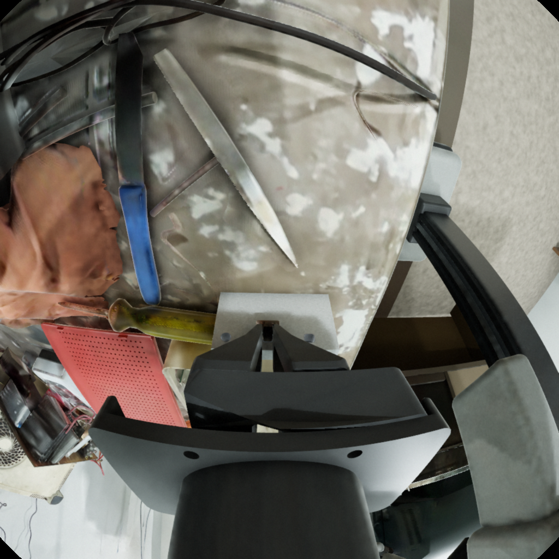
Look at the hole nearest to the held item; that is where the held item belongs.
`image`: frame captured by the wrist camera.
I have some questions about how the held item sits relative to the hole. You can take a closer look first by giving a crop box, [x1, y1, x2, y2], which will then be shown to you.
[220, 290, 320, 390]
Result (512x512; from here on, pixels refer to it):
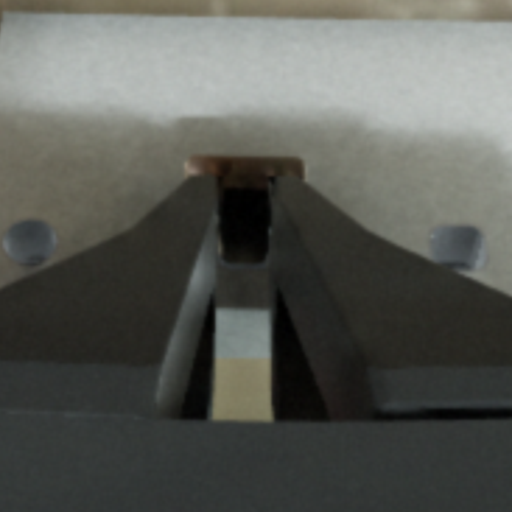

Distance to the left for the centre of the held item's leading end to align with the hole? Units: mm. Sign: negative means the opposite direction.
-0.2

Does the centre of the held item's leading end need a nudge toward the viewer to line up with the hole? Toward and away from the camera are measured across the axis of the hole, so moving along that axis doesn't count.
No

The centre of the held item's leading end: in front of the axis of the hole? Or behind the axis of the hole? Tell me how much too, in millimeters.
In front, 5.0 mm

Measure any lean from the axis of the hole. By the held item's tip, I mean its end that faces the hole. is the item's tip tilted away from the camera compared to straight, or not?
no

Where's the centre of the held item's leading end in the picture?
(243, 251)

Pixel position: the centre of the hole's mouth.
(244, 247)

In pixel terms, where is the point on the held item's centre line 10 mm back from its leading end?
(245, 194)

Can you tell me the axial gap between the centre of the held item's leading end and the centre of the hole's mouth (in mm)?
6.4 mm

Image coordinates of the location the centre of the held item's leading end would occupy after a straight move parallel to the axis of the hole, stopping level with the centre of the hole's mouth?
(242, 279)

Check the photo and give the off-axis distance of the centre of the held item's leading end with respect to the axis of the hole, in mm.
5.0 mm
